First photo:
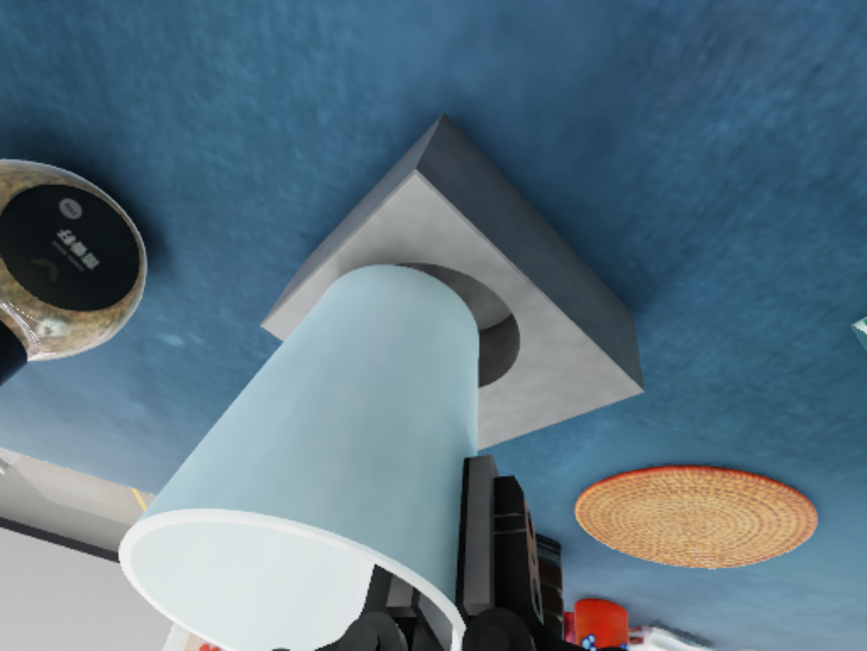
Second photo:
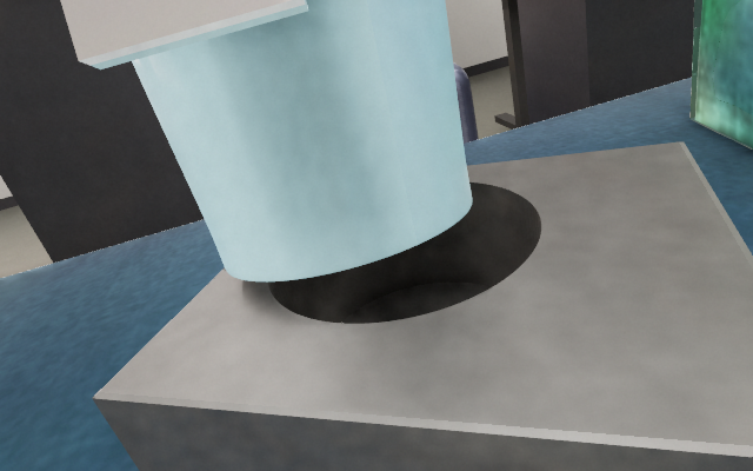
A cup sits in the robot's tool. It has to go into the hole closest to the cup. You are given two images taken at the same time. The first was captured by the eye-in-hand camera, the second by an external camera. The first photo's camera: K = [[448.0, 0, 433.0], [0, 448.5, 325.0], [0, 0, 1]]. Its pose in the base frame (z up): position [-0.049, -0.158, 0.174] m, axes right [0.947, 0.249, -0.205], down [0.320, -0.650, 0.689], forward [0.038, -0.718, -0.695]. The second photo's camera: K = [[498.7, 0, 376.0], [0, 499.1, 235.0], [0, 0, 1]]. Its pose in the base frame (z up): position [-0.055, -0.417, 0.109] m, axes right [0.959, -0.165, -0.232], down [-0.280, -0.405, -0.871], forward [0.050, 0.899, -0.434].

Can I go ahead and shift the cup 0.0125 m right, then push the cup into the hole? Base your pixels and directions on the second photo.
Not yet. Tilt the cup's tail end 9 deg to the near side, pivoting on its leading end. Then make that move, and push it straight in.
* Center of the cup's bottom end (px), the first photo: (396, 338)
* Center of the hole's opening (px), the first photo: (429, 335)
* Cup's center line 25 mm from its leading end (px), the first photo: (381, 380)
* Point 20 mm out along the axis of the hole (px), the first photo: (418, 372)
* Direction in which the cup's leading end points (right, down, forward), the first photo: [0.16, -0.58, 0.80]
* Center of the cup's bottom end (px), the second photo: (348, 226)
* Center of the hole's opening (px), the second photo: (399, 237)
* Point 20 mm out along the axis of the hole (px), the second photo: (382, 169)
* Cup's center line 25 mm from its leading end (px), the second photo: (322, 133)
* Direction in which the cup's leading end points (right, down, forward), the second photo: [0.25, 0.92, 0.29]
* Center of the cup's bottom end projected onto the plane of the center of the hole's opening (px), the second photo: (355, 249)
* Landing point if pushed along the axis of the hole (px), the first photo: (401, 325)
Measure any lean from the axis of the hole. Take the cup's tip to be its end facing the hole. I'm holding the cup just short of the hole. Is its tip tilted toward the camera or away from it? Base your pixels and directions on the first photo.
Away from the camera.
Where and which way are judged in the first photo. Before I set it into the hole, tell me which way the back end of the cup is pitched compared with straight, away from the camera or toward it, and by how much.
Toward the camera by 9°
